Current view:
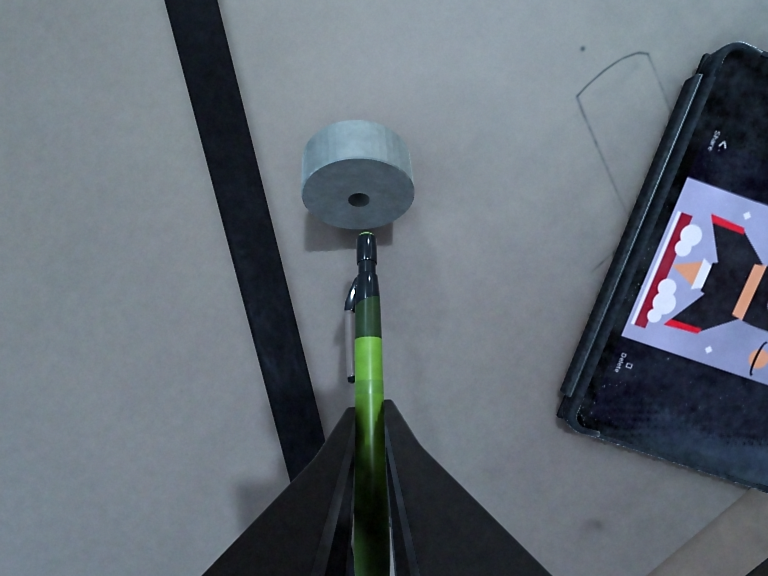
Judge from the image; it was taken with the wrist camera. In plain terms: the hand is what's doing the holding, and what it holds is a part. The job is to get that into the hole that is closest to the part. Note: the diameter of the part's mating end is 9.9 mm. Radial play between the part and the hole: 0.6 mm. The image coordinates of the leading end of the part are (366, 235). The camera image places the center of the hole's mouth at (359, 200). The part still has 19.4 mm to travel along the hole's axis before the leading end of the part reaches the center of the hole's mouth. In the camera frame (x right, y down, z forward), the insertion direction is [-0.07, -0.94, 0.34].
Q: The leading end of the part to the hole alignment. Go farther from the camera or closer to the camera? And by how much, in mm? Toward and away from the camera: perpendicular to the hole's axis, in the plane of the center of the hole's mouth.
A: 2.1 mm closer
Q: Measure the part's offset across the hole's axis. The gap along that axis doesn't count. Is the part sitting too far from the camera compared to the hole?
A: Yes
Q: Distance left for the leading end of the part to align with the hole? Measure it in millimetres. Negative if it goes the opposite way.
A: 2.7
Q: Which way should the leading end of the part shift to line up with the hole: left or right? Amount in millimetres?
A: 2.7 mm left
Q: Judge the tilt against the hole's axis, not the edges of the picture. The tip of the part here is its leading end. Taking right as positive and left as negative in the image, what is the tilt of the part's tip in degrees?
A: 2°
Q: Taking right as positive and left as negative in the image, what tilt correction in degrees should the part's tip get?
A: -2°
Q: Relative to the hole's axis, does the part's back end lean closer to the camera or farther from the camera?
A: closer
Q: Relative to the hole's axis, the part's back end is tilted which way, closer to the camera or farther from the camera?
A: closer
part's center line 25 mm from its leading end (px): (367, 281)
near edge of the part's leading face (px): (366, 230)
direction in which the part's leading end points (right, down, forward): [-0.04, -0.91, 0.41]
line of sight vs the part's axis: 55 degrees
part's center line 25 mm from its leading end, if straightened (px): (369, 283)
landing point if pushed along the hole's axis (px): (364, 202)
